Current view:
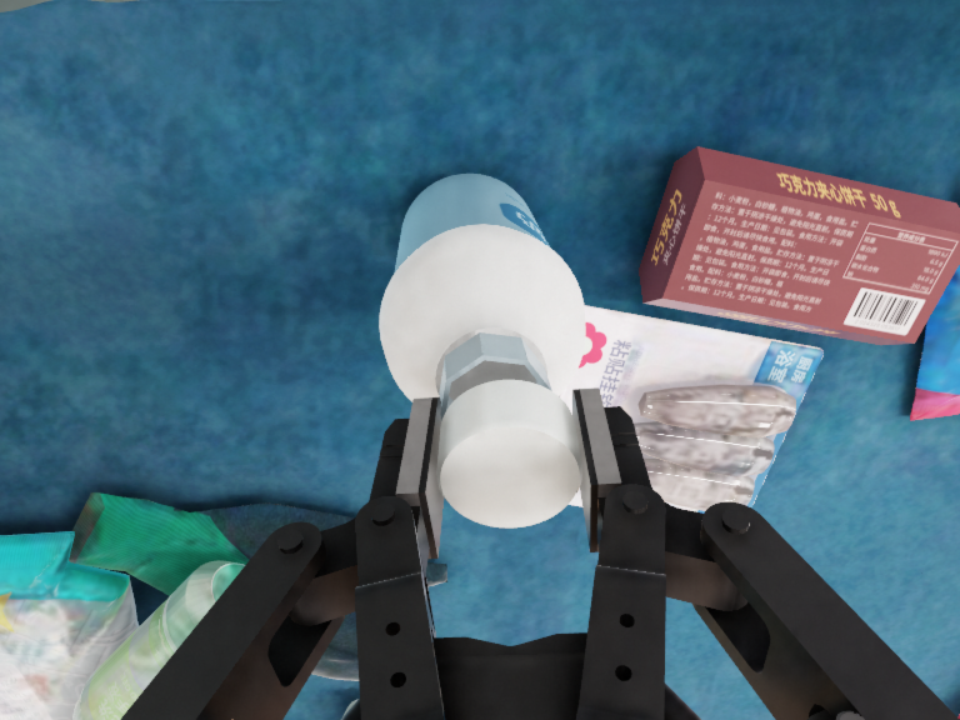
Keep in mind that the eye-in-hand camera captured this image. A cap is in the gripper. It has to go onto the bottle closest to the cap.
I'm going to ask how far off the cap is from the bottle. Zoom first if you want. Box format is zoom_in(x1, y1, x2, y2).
zoom_in(380, 300, 610, 530)
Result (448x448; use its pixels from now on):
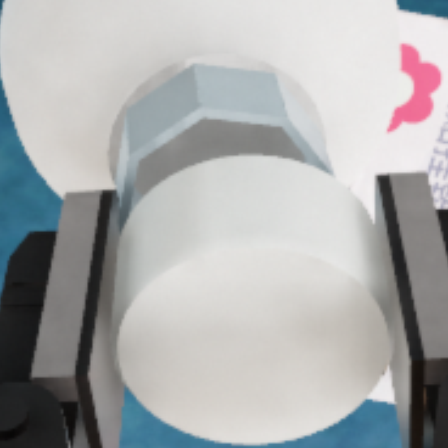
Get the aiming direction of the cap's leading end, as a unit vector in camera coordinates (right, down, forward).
[0.00, -0.56, 0.83]
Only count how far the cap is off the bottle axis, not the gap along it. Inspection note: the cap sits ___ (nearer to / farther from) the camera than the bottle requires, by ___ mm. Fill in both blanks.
Farther from, 8 mm
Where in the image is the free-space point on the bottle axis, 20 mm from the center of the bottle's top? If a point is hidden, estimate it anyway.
(239, 290)
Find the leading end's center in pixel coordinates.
(248, 261)
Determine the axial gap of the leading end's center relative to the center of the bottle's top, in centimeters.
0.3
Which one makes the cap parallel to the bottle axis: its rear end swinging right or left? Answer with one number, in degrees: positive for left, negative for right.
-5
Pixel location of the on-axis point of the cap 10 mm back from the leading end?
(251, 311)
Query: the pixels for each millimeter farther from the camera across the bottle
6.3
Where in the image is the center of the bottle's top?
(225, 205)
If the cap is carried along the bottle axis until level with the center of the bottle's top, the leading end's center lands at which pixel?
(246, 249)
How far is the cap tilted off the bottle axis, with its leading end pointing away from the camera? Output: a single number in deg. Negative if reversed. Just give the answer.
-6
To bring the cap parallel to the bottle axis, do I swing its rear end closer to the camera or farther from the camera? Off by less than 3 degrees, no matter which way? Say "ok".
Closer
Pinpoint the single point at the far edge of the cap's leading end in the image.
(265, 355)
